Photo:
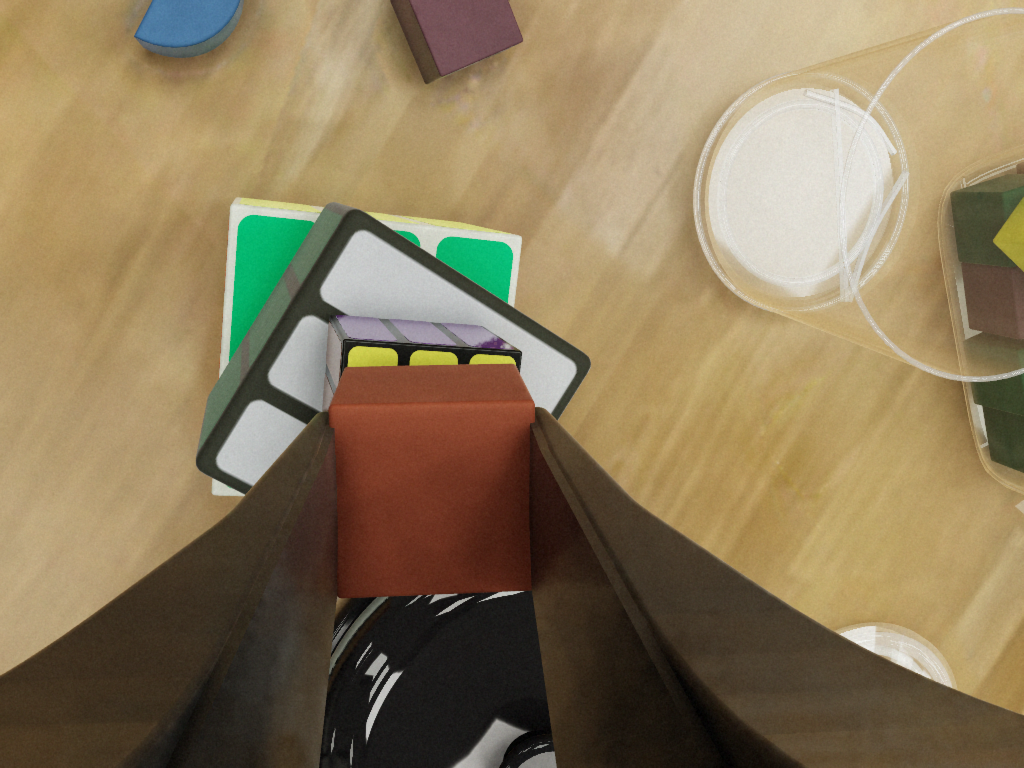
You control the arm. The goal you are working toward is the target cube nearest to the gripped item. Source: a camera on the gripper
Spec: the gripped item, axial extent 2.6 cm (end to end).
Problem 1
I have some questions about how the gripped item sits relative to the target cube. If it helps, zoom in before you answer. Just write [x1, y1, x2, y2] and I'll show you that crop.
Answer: [300, 250, 630, 580]
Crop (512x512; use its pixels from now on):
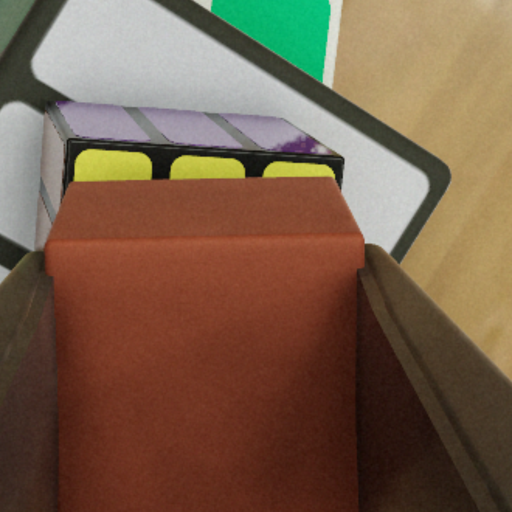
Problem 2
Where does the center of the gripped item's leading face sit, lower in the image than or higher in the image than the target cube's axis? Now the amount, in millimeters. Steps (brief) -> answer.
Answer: Leading end at [205, 305], target cube at [197, 285]
Gap along the axis ≈ 7.0 mm
Pushed straight on, it lands at [193, 287]
Its miss has a component of 2.3 px down in the image
Scale that way ≈ 9.47 px/mm
Offset = 2.3 / 9.47 = 0.2 mm
So: lower, 0.2 mm
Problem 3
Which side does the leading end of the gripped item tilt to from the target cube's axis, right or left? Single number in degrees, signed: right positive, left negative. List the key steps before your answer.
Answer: Leading end at [205, 305]
20 mm back along its center line: [208, 369]
If it were straight, that would be at [246, 367]
The difference has a component of 37.8 px left
At about 11.6 px/mm, that's 37.8 / 11.6 = 3.3 mm
Its back end leans asin(3.3 / 20) = 9° that way, so its leading end points right
So: 9
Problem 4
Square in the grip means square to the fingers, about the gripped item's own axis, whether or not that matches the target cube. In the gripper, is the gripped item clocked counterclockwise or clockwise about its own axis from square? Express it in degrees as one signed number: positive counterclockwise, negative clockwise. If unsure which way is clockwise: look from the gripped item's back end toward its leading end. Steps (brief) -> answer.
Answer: Across its leading end, its midline runs from [72, 309] to [335, 302]
Square in the fingers, that would run from [72, 308] to [335, 303]
So it's rolled about 0°
So: 0
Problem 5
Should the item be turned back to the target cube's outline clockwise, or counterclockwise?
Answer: clockwise
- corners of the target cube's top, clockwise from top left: [66, 137], [347, 156], [317, 421], [45, 416]
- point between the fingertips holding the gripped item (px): [194, 279]
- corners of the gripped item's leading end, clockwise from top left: [67, 180], [335, 174], [335, 425], [77, 434]
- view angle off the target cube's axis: 18°
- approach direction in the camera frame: [-0.25, -0.20, 0.95]
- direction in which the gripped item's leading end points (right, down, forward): [-0.09, -0.21, 0.97]
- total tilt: 9°
